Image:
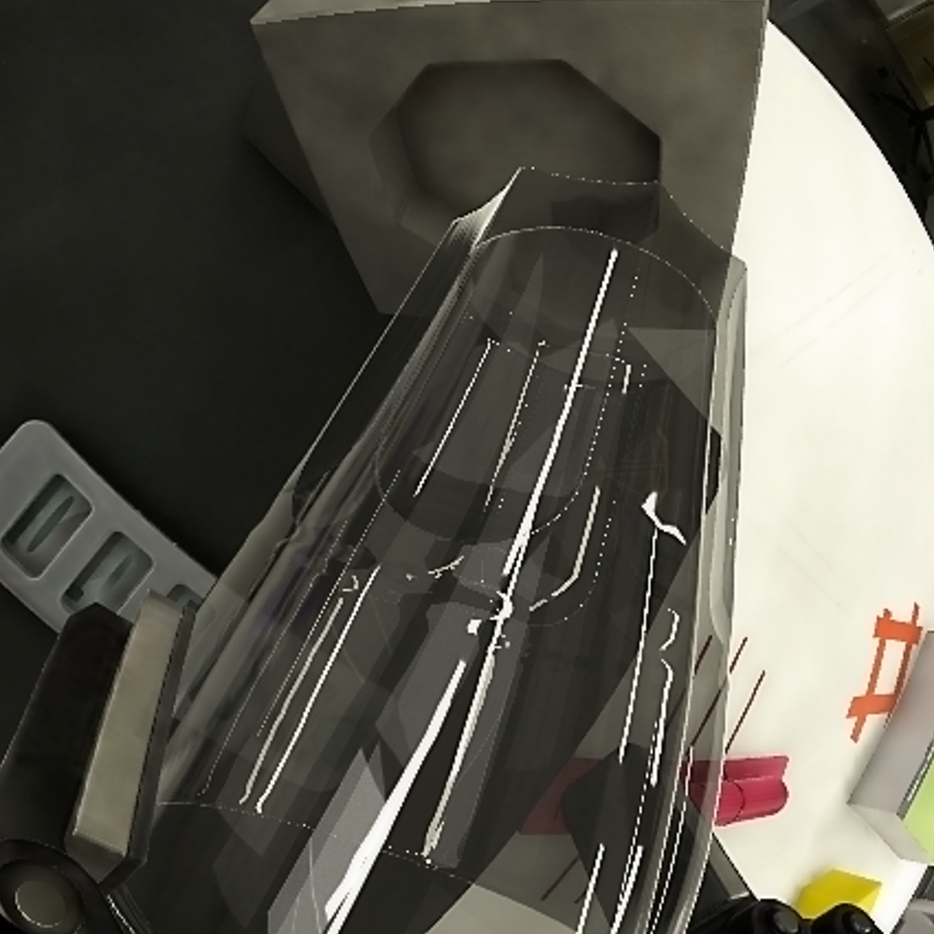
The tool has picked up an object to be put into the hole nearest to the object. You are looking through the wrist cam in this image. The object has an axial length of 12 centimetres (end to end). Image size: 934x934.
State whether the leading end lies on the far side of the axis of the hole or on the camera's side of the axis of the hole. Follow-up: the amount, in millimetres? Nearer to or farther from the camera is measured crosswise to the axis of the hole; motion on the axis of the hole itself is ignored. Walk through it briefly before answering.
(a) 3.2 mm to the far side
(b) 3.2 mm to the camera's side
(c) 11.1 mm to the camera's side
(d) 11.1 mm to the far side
Leading end at [597, 279], hole at [514, 185]
Gap along the axis ≈ 19.2 mm
Pushed straight in, it lands at [603, 210]
Its miss has a component of 10.7 px away from the camera
Scale that way ≈ 3.32 px/mm
Offset = 10.7 / 3.32 = 3.2 mm
So: a

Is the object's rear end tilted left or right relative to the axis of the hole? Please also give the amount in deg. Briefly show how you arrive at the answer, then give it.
Leading end at [597, 279]
50 mm back along its center line: [518, 521]
If it were straight, that would be at [569, 531]
The difference has a component of 51.8 px left
At about 6.53 px/mm, that's 51.8 / 6.53 = 7.9 mm
Its rear end leans asin(7.9 / 50) = 9° that way, so its leading end points right
So: Left, 9°
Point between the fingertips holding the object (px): [402, 693]
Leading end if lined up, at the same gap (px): [498, 252]
